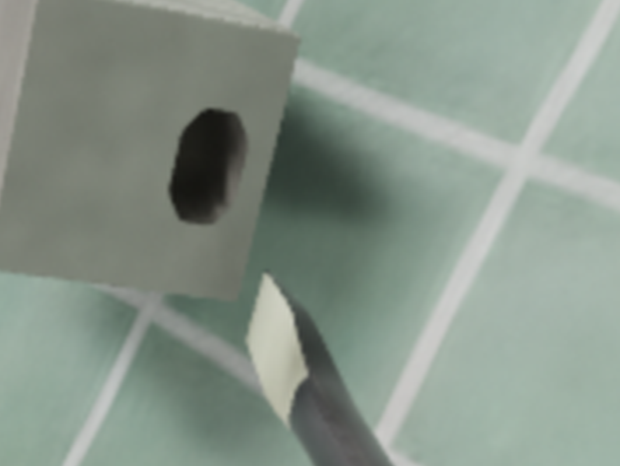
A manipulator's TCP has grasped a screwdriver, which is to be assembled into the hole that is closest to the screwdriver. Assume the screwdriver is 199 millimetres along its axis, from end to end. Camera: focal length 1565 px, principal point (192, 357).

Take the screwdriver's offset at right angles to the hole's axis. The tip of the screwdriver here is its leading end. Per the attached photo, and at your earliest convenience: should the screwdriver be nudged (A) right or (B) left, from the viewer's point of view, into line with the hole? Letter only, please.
A

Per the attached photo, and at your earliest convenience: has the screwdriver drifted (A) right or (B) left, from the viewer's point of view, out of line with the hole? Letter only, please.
B

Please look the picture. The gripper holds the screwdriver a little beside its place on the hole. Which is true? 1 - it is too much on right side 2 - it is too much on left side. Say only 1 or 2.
2

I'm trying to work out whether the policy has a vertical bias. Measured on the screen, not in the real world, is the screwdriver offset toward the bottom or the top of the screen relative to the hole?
Bottom

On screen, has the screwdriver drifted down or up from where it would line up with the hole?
Down

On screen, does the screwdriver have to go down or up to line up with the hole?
Up

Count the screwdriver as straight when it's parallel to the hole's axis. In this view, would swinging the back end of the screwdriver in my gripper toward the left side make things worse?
Yes
